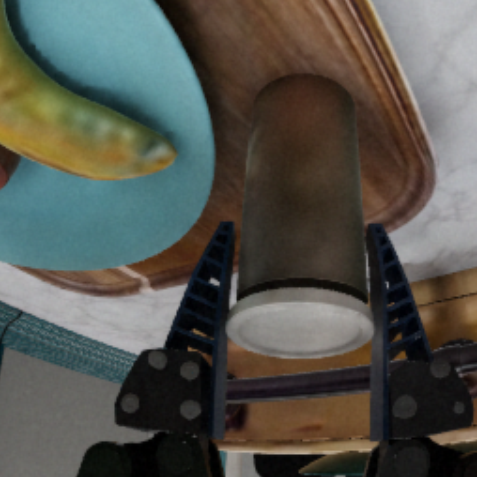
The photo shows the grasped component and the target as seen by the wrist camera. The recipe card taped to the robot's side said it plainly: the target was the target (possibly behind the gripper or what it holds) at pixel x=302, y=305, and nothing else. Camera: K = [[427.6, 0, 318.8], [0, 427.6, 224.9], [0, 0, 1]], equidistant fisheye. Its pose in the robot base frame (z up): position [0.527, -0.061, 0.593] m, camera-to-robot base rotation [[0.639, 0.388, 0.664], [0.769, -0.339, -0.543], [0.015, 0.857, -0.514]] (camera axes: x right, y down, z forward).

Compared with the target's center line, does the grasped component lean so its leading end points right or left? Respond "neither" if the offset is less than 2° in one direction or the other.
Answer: neither

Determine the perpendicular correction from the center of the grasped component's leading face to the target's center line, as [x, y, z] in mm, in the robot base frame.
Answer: [0.2, 0.6, 0.0]

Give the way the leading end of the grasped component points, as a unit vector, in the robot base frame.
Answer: [0.07, -0.05, -1.00]

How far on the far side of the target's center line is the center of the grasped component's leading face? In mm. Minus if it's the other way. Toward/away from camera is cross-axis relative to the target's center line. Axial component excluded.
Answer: 0.2

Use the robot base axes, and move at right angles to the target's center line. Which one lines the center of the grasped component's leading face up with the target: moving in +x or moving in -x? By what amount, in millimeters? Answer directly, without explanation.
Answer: 0.2 mm +x

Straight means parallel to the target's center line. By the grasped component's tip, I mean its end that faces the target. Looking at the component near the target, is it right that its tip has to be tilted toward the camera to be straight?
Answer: Yes

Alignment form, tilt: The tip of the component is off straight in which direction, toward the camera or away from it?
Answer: The tip is off straight by 5° away from the camera.

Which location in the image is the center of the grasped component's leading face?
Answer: (300,320)

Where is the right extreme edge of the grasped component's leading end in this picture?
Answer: (373,320)

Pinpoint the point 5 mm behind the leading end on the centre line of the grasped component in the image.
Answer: (300,336)

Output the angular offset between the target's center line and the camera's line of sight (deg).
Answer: 70

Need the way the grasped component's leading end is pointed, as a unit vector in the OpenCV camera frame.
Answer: [-0.01, -0.81, 0.59]

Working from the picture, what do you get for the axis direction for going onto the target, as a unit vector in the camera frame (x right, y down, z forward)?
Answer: [-0.01, -0.86, 0.51]

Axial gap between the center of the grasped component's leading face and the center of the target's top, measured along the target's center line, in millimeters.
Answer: 4.6 mm

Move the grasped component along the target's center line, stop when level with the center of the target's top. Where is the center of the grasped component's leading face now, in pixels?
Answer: (300,305)

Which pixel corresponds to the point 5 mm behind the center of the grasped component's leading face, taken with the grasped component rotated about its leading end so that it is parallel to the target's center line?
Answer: (300,336)
